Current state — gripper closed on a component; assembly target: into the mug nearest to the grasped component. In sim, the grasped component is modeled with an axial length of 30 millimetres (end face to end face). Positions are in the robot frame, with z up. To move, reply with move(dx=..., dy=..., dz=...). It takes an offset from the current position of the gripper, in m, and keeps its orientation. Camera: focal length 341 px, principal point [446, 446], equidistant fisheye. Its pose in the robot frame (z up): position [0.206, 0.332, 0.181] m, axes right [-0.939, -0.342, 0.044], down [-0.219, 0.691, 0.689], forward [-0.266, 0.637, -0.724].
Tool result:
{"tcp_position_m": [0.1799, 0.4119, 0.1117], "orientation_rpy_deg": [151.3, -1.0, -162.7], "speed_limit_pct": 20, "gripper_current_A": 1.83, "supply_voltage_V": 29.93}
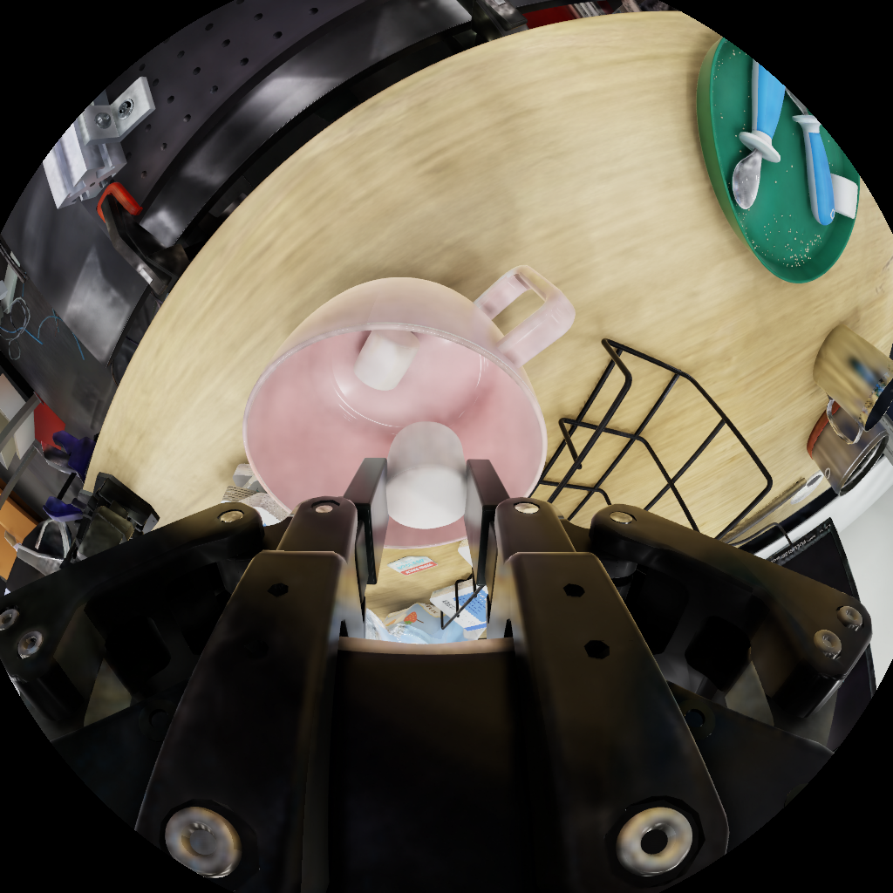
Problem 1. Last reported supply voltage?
29.93 V

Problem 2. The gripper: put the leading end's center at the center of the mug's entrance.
move(dx=0.0096, dy=0.0149, dz=-0.0029)
